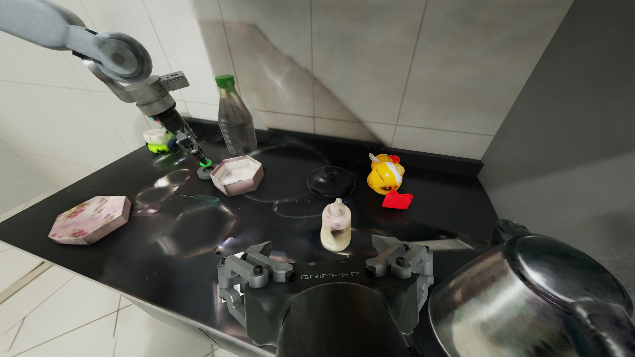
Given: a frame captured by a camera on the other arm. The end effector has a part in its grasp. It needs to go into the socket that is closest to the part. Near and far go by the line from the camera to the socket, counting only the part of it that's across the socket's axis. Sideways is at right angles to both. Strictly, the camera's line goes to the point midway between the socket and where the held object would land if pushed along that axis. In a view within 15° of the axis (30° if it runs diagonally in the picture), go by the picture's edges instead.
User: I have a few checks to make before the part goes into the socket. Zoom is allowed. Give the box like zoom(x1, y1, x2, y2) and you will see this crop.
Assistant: zoom(160, 130, 260, 230)
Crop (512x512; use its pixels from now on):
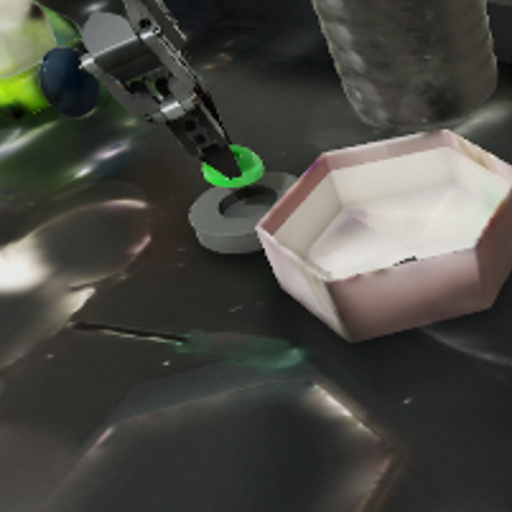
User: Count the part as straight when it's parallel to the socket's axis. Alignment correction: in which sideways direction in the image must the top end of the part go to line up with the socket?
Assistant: Left
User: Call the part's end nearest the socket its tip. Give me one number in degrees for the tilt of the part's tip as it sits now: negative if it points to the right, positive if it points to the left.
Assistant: +11°
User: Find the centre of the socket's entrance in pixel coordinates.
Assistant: (247, 201)
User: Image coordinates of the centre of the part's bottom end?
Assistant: (234, 172)
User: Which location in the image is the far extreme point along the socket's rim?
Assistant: (242, 188)
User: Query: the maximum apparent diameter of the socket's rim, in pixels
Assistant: 61 px
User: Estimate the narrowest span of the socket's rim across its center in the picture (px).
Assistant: 29 px
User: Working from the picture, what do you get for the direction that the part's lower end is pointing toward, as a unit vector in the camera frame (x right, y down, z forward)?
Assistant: [-0.19, 0.78, 0.59]
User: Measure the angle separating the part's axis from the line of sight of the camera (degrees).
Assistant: 56°
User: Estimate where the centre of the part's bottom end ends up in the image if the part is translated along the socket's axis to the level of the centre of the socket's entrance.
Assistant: (246, 201)
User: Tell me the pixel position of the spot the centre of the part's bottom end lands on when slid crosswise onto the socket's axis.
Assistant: (235, 172)
